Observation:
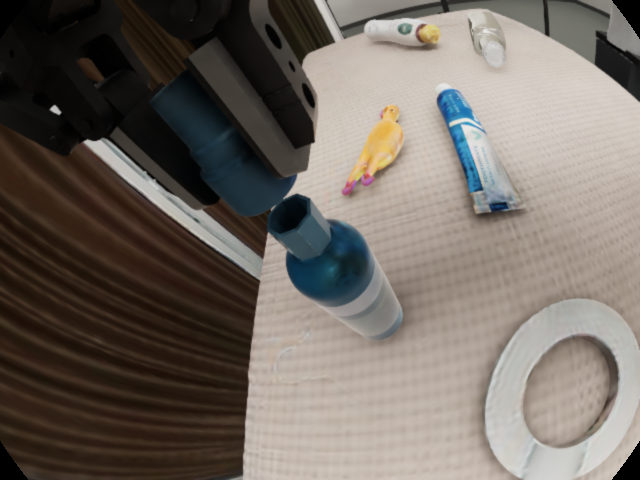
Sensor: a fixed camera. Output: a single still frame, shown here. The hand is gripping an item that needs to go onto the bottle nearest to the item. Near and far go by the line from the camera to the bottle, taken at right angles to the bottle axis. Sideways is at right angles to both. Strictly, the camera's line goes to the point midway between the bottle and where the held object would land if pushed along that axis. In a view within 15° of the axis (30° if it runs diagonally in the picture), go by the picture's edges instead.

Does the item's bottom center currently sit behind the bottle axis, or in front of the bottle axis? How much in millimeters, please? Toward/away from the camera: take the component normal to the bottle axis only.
In front, 1 mm
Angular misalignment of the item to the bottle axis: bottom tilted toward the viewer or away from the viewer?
Toward
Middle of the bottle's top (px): (287, 214)
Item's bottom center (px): (264, 186)
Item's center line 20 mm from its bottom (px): (223, 139)
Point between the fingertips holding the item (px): (239, 154)
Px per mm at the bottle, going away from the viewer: 1.8
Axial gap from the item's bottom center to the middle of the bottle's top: 16 mm
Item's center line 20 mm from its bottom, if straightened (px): (224, 139)
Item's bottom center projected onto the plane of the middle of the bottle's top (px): (290, 215)
